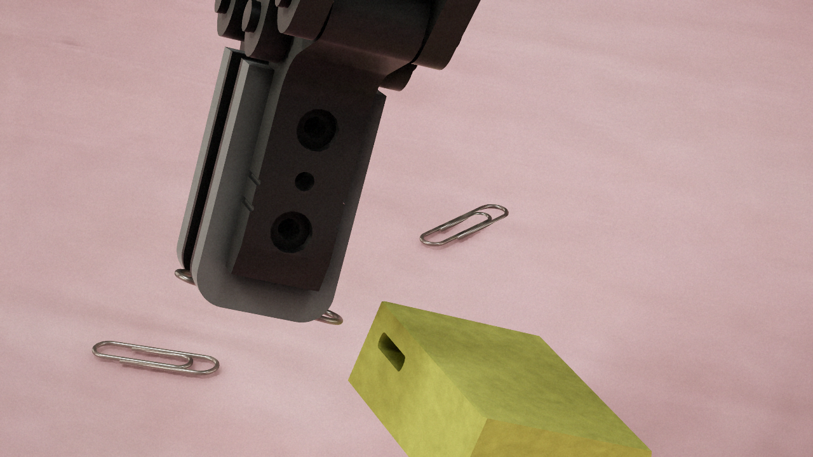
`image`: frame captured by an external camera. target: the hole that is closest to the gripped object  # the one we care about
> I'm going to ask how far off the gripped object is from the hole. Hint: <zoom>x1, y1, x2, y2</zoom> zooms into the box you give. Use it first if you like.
<zoom>300, 260, 450, 410</zoom>
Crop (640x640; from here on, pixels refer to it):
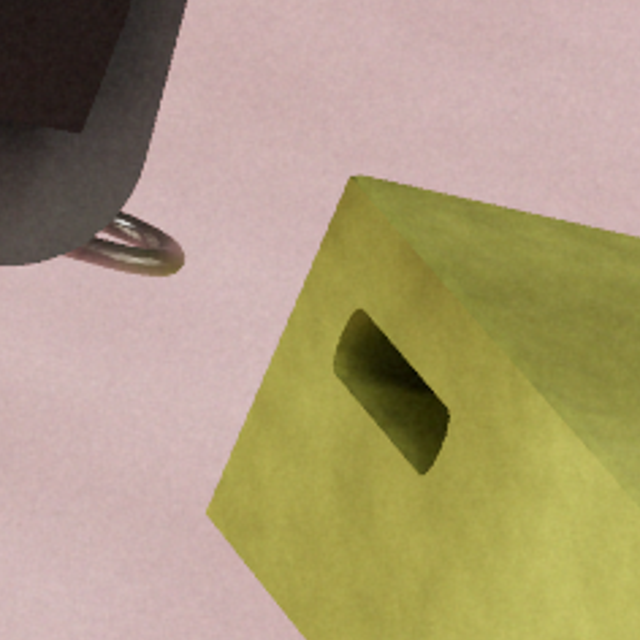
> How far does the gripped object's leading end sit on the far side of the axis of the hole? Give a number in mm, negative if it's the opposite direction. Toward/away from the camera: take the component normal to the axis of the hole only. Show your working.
Leading end at (182, 256), hole at (390, 390)
Gap along the axis ≈ 9.3 mm
Pushed straight in, it lands at (391, 302)
Its miss has a component of 18.2 px away from the camera
Scale that way ≈ 13.44 px/mm
Offset = 18.2 / 13.44 = 1.4 mm
Final answer: 1.4
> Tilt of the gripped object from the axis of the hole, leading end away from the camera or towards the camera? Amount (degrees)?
13° towards
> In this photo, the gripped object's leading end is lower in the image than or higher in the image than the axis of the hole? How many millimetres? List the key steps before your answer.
Leading end at (182, 256), hole at (390, 390)
Gap along the axis ≈ 9.3 mm
Pushed straight in, it lands at (391, 302)
Its miss has a component of 86.6 px up in the image
Scale that way ≈ 26.36 px/mm
Offset = 86.6 / 26.36 = 3.3 mm
Final answer: 3.3 mm higher
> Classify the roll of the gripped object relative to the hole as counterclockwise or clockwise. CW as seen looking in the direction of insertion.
Counterclockwise
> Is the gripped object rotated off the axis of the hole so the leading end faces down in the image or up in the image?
Down
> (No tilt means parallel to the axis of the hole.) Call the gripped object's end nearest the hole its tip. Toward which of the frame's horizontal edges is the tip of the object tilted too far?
Toward the bottom edge
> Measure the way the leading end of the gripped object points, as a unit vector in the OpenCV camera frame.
[0.91, 0.27, 0.30]
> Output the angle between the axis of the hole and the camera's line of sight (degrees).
59
